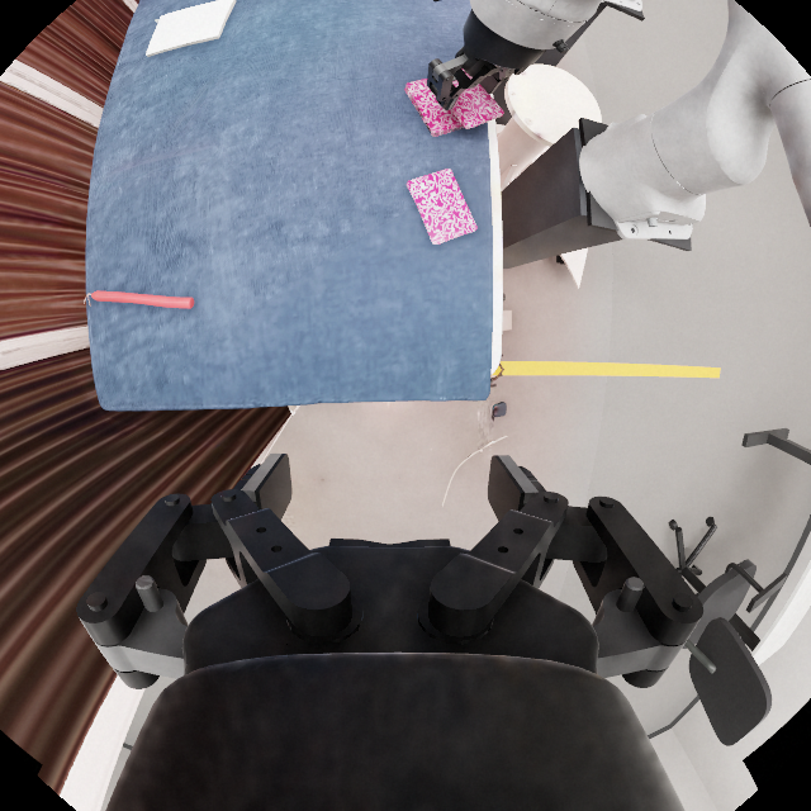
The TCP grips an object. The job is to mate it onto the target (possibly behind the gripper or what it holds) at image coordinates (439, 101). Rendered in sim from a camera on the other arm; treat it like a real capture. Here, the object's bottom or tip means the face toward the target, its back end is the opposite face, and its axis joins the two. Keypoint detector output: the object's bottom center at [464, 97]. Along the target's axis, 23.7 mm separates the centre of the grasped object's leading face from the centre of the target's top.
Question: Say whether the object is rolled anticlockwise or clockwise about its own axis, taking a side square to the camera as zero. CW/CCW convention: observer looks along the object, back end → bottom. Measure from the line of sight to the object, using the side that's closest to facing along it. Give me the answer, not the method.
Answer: Clockwise

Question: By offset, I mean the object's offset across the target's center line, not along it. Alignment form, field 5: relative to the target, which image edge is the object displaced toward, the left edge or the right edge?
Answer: Right edge

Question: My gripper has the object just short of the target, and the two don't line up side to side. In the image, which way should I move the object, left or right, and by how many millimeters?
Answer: Left, 27.4 mm

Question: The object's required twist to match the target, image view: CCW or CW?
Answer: CW

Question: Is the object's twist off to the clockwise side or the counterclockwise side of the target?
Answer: counterclockwise
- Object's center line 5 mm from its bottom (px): [465, 95]
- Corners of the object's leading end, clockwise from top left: [424, 81], [462, 67], [503, 115], [466, 130]
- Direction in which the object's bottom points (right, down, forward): [-0.10, -0.23, 0.97]
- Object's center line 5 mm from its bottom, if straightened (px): [465, 95]
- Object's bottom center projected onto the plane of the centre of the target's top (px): [461, 106]
